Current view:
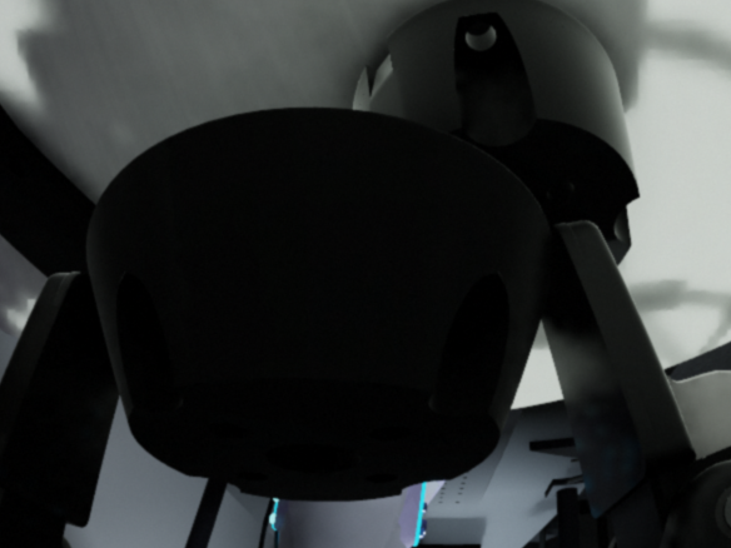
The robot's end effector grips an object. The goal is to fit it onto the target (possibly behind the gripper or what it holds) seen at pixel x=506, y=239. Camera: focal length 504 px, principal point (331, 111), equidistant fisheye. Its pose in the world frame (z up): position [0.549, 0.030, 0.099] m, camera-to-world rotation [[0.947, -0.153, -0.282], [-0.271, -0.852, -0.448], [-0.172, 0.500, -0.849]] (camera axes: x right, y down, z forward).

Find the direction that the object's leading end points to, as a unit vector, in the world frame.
[-0.15, 0.06, -0.99]
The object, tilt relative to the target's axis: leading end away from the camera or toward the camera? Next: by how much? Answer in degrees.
Toward, 1 degree
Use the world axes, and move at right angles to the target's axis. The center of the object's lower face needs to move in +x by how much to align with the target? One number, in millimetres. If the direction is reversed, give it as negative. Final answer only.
29.5
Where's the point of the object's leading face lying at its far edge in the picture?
(334, 409)
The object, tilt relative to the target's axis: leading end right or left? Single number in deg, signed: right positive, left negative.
-9
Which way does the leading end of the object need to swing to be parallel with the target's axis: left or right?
Right
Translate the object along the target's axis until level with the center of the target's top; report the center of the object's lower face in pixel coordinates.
(334, 244)
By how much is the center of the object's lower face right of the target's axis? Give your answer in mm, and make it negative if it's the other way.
-29.5
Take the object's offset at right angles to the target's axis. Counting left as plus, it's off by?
29.5 mm
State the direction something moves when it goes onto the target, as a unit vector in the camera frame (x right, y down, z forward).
[0.17, -0.50, 0.85]
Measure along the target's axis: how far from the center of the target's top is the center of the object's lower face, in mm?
15.0 mm
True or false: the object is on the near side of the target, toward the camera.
False
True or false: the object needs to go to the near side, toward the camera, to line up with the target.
True
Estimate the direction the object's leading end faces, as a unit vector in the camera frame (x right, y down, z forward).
[0.01, -0.52, 0.85]
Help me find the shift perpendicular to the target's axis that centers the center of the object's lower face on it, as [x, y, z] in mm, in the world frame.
[29.5, -3.1, 0.0]
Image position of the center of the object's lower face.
(318, 311)
